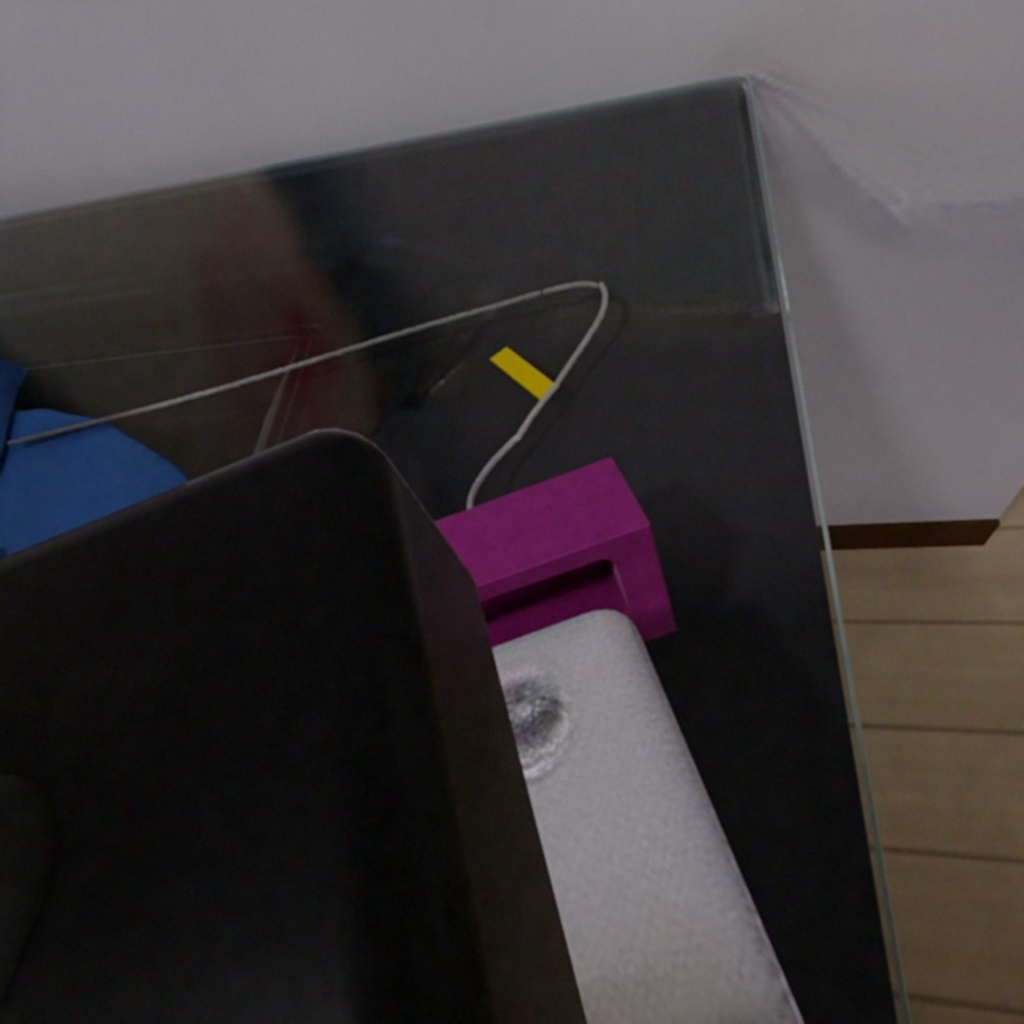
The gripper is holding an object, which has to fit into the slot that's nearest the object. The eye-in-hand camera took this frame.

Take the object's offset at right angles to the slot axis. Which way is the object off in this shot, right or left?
It's off to the left.
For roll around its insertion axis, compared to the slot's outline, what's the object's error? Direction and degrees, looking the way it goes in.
Counterclockwise 2°
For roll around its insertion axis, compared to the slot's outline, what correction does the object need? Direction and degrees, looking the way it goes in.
Clockwise 2°
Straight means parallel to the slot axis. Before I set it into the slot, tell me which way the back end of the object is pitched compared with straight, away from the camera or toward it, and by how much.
Away from the camera by 5°
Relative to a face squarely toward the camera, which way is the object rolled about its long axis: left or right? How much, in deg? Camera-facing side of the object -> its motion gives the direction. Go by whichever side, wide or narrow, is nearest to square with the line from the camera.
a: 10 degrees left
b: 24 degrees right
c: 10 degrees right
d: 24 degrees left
a
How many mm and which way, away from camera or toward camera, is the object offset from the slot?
16 mm toward the camera.
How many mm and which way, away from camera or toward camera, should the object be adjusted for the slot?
16 mm away from the camera.
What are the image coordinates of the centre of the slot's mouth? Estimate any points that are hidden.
(525, 621)
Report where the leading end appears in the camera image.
(524, 659)
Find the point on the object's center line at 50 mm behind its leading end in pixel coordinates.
(560, 812)
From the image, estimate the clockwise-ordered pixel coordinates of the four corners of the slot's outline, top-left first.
(412, 625), (613, 554), (632, 616), (445, 682)
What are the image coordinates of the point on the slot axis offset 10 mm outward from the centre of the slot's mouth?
(530, 640)
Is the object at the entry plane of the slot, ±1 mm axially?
no
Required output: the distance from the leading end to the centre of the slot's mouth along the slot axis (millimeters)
33 mm
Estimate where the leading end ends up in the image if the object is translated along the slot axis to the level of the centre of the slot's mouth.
(508, 591)
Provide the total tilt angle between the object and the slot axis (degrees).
5 degrees
